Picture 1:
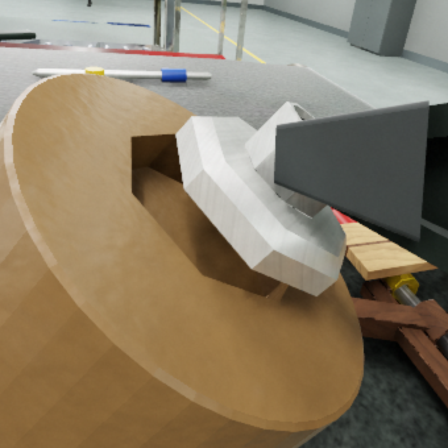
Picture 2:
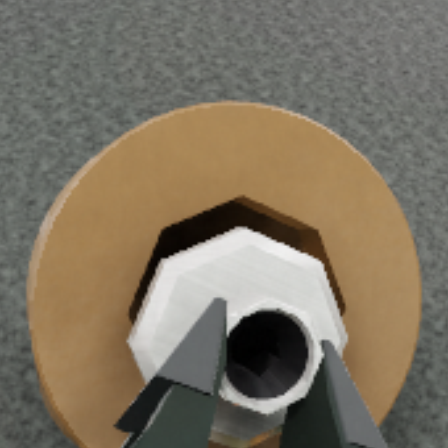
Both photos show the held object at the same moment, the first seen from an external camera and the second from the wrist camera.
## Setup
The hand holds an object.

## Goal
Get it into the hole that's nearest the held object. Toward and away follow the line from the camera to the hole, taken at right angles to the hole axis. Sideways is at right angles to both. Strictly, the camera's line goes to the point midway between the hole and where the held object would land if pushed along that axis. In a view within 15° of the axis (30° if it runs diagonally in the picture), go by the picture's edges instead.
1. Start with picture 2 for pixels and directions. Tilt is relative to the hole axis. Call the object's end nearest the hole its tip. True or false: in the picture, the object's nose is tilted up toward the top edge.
True
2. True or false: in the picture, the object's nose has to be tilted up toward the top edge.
False
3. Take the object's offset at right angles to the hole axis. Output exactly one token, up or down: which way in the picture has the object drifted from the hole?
down
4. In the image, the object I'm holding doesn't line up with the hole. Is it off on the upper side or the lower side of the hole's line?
lower
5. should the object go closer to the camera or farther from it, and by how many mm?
farther from the camera, 1.4 mm
